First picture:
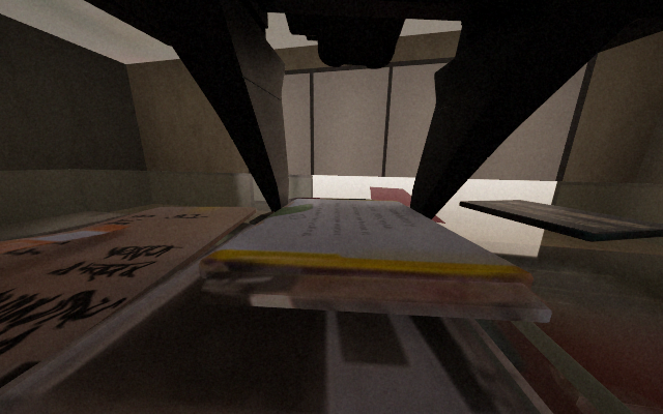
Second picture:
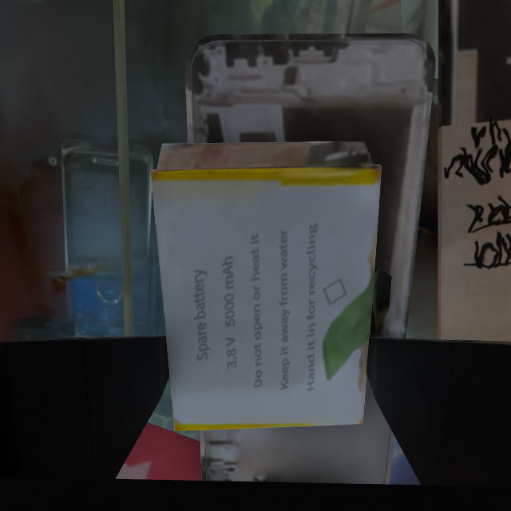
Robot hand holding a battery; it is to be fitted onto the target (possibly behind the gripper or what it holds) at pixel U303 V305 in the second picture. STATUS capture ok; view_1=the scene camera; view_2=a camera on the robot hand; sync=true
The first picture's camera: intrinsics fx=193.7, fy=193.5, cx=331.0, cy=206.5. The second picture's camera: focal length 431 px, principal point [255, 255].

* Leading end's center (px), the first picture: [349, 228]
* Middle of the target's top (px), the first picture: [321, 231]
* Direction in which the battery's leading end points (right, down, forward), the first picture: [-0.02, 0.98, 0.19]
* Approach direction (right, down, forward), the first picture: [-0.01, 0.97, 0.23]
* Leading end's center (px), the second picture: [267, 296]
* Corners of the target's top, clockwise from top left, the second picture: [181, 30], [442, 32], [390, 501], [201, 504]
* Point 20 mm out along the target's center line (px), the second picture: [312, 335]
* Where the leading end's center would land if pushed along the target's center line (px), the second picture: [266, 292]
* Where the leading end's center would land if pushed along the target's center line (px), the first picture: [349, 236]
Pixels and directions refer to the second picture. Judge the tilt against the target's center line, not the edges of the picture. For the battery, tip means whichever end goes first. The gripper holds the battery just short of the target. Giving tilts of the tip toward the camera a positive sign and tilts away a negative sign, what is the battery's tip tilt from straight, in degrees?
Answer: +2°
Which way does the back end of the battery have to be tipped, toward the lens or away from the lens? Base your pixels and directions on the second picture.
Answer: Toward the lens
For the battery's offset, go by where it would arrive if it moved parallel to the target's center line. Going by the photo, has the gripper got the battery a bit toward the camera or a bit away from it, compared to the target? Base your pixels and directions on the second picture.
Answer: A bit toward the camera, 6.5 mm.
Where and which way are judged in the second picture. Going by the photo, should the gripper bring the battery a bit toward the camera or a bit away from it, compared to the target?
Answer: A bit away from the camera, 6.5 mm.
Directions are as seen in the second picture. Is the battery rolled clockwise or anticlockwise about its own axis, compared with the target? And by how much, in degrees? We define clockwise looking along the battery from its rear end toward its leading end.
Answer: Anticlockwise, 1°
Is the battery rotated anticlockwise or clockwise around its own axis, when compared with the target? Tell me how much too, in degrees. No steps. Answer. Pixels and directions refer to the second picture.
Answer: Anticlockwise, 1°
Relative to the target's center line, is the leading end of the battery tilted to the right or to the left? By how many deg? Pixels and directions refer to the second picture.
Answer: Right, 1°
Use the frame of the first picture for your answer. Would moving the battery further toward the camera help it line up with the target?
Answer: No
